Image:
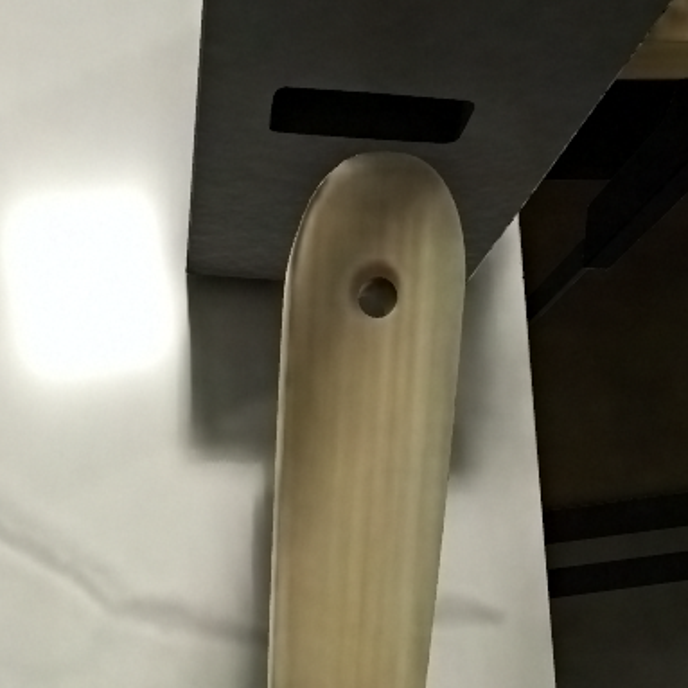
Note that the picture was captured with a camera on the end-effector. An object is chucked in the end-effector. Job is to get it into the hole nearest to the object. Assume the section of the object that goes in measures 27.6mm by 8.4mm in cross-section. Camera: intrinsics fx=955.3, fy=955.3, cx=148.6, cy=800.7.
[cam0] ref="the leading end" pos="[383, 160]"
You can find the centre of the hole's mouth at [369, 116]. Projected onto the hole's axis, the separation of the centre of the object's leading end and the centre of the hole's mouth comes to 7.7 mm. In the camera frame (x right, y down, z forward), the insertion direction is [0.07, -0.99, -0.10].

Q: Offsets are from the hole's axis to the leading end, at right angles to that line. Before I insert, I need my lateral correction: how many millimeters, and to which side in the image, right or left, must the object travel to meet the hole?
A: 2.8 mm, left

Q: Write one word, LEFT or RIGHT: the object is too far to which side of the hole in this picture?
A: RIGHT

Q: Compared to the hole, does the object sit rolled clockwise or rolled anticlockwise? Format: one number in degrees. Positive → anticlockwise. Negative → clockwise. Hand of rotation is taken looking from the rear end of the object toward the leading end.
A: -1

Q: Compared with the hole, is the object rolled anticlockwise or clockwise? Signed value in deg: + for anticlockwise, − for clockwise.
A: -1

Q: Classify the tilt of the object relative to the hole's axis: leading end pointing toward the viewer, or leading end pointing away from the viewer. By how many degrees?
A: 4° toward

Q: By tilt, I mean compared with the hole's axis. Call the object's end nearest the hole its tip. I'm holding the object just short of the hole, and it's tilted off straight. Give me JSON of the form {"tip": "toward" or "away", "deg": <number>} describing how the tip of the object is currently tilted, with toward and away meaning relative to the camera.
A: {"tip": "toward", "deg": 4}

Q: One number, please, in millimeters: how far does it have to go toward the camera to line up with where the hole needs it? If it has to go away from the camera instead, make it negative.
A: -2.1 mm

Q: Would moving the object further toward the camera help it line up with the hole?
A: No
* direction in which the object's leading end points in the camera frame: [0.05, -0.98, -0.17]
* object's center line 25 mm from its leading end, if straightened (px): [368, 328]
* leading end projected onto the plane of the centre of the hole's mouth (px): [388, 107]
